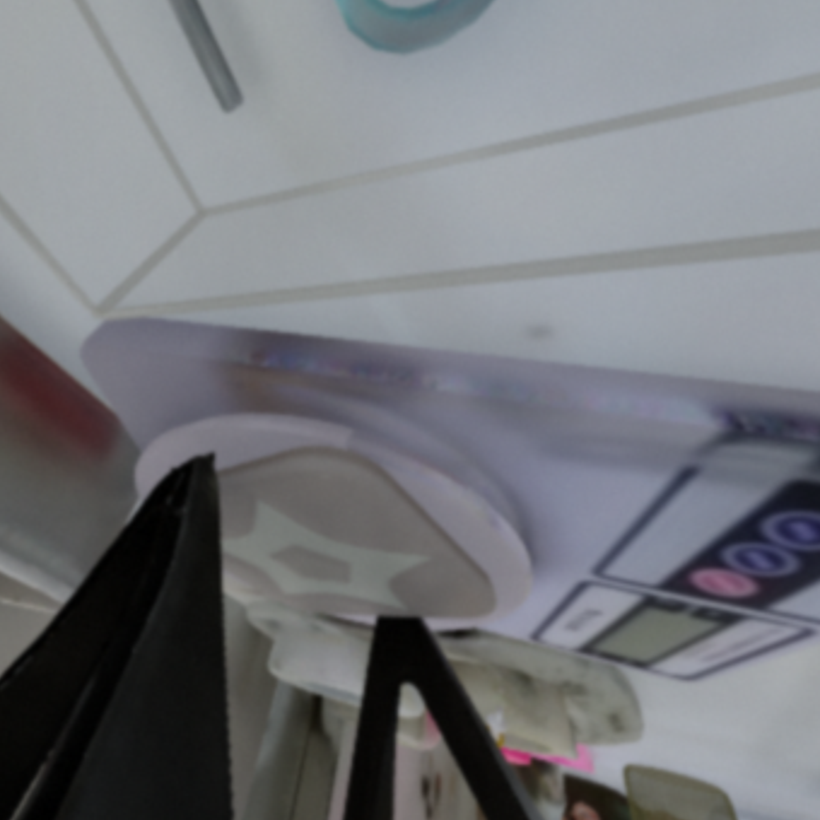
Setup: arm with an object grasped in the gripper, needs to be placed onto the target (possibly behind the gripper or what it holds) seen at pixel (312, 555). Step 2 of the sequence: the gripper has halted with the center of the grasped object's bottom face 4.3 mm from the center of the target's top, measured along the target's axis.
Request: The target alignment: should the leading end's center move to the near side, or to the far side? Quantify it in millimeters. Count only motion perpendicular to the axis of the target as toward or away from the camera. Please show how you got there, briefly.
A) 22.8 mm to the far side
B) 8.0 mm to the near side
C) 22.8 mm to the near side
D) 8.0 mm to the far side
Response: Leading end at [317, 541], target at [312, 555]
Gap along the axis ≈ 4.3 mm
Pushed straight on, it lands at [321, 526]
Its miss has a component of 29.7 px to the near side
Scale that way ≈ 1.3 px/mm
Offset = 29.7 / 1.3 = 22.8 mm
Answer: A
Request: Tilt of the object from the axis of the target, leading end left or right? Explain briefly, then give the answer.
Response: Leading end at [317, 541]
10 mm back along its center line: [309, 578]
If it were straight, that would be at [307, 578]
The difference has a component of 2.0 px right
At about 3.88 px/mm, that's 2.0 / 3.88 = 0.5 mm
Its rear end leans asin(0.5 / 10) = 3° that way, so its leading end points left
Answer: left
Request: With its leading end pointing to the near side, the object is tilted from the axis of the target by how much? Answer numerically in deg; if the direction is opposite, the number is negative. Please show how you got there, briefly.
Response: If it were straight, the object would be seen about 68° from end-on
It's seen about 69° from end-on
Its rear end leans 69 - 68 = 1° to the far side, so its leading end points to the near side
Answer: 1
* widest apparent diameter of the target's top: 416 px
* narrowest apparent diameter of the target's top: 164 px
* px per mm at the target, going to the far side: 1.1
